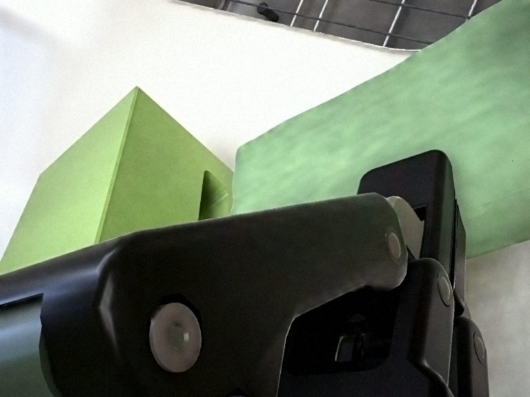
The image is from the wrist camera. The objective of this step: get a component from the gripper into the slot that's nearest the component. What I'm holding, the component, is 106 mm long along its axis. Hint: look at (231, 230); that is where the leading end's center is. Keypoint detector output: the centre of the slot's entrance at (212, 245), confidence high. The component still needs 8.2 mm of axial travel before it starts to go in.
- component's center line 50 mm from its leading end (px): (378, 158)
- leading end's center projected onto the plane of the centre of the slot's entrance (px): (212, 244)
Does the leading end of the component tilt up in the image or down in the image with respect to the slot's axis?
up
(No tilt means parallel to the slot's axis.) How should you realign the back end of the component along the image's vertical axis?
Tilt it up
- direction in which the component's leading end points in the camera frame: [-0.83, 0.42, 0.37]
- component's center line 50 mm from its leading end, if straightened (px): (363, 133)
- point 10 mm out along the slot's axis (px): (236, 227)
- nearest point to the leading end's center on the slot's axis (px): (231, 231)
